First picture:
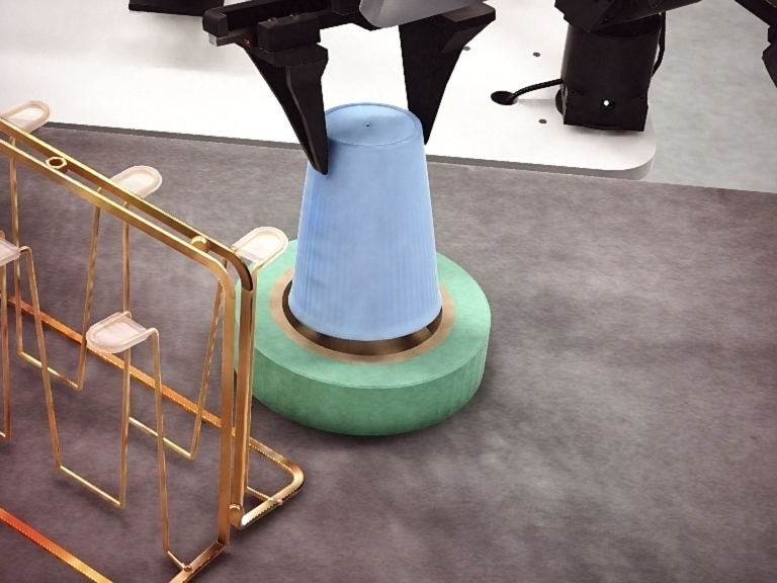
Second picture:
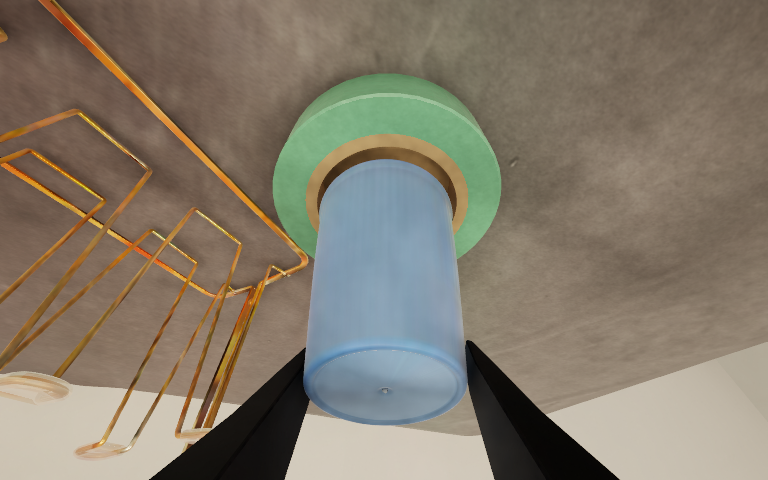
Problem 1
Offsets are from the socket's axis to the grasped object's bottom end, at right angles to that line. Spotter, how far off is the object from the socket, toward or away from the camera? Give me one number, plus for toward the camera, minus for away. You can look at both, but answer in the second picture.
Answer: -4 mm

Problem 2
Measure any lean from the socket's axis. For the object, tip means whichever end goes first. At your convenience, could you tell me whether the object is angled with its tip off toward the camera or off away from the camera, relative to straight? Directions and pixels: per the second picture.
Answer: Away
